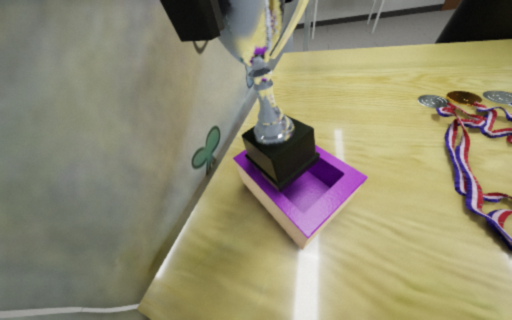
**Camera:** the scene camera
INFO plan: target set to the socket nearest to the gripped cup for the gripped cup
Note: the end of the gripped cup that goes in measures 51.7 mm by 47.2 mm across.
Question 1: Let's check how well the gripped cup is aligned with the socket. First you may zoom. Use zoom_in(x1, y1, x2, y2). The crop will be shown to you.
zoom_in(90, 0, 400, 310)
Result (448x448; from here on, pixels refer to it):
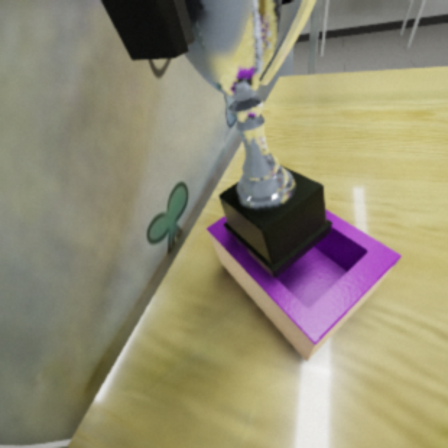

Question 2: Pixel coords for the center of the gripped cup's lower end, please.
[275, 231]

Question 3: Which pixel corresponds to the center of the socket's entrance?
[301, 247]

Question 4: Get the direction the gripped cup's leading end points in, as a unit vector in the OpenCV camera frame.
[0.24, 0.64, 0.73]

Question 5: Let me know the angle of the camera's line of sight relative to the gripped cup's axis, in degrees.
41°

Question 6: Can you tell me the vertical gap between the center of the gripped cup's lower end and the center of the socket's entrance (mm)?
5.4 mm

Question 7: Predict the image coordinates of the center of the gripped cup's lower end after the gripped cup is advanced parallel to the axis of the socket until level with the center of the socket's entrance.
[275, 236]

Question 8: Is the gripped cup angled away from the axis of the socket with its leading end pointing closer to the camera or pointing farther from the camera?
closer

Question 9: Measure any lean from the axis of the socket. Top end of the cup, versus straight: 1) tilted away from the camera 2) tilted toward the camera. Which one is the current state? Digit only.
1

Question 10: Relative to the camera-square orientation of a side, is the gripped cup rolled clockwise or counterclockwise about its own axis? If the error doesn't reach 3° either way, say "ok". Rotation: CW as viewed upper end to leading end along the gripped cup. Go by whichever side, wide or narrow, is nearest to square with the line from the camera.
counterclockwise

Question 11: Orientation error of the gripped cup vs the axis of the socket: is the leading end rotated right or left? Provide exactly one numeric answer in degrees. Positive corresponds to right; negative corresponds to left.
5

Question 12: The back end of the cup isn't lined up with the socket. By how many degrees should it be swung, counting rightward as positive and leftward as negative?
+5°

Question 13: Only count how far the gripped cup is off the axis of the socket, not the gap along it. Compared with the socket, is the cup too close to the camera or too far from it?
Too far

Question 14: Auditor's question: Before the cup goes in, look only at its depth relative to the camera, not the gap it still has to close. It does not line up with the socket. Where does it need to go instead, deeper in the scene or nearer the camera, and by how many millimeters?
Nearer the camera, 8.8 mm
